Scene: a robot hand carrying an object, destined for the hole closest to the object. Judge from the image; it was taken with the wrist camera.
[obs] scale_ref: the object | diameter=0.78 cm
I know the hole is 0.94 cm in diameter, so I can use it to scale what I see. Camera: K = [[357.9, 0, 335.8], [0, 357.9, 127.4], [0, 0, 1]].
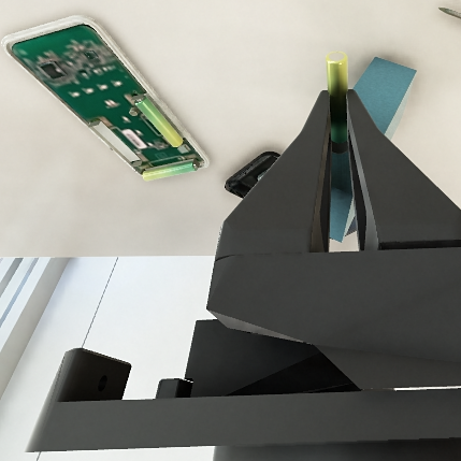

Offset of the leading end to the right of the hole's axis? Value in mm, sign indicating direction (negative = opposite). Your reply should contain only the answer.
0.2
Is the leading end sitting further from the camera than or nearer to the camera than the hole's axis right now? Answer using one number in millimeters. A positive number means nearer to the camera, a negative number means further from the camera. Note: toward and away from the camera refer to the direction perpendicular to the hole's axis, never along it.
-2.3
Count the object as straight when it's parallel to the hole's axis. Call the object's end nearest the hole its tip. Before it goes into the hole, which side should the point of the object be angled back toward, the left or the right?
It should be angled back toward the left.
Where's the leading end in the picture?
(339, 138)
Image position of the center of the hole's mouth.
(338, 144)
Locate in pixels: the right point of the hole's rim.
(348, 146)
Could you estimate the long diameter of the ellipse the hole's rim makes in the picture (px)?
22
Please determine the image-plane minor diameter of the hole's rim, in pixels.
16
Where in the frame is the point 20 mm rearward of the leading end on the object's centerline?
(338, 103)
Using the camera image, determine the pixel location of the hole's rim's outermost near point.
(336, 153)
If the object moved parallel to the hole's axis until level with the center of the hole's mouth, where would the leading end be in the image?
(339, 141)
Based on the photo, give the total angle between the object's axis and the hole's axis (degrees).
8
